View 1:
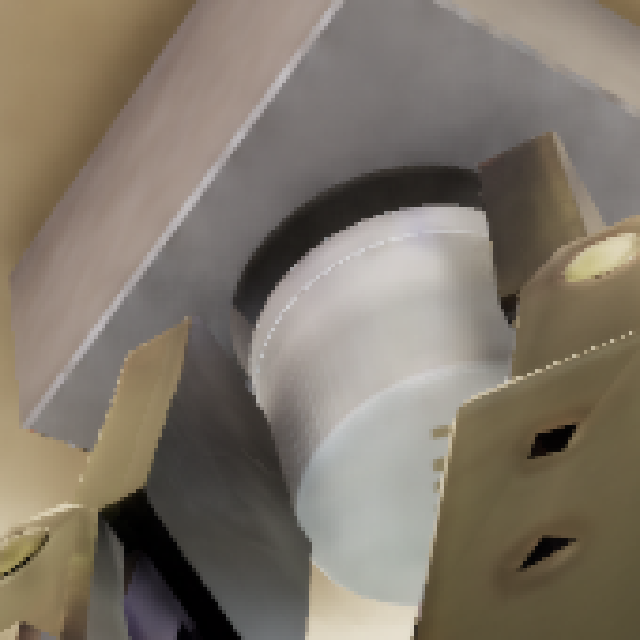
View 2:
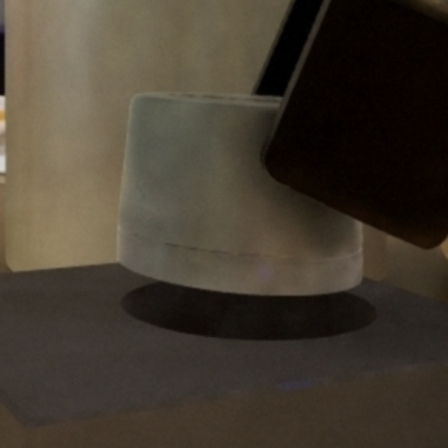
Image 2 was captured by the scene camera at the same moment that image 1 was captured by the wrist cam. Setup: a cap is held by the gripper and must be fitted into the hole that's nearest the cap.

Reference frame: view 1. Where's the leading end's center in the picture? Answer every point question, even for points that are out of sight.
(410, 342)
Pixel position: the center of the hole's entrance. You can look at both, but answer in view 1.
(394, 302)
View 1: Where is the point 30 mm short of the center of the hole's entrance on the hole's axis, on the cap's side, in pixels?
(470, 521)
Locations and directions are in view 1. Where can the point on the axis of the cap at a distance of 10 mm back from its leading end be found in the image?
(433, 408)
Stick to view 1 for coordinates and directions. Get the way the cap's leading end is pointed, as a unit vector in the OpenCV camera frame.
[-0.15, -0.61, 0.78]
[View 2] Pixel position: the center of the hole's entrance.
(246, 304)
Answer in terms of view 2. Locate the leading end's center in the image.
(236, 264)
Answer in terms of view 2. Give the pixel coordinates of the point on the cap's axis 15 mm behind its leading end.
(241, 150)
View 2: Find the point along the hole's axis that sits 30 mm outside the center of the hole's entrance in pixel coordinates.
(241, 75)
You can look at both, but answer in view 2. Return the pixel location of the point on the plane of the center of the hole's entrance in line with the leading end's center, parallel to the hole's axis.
(237, 304)
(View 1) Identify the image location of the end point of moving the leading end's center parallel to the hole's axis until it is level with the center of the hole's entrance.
(399, 309)
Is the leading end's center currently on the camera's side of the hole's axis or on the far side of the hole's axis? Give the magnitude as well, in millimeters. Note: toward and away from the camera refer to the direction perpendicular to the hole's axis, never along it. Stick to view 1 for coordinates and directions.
1.1 mm to the far side
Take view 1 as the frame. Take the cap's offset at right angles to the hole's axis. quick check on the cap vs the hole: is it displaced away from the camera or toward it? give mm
away from the camera, 1.1 mm
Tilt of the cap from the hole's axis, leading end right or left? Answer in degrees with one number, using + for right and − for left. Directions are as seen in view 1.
0
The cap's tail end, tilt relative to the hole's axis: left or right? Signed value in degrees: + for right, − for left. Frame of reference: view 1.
0
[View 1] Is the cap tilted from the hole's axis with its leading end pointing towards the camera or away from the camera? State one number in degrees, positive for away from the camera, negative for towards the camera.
3
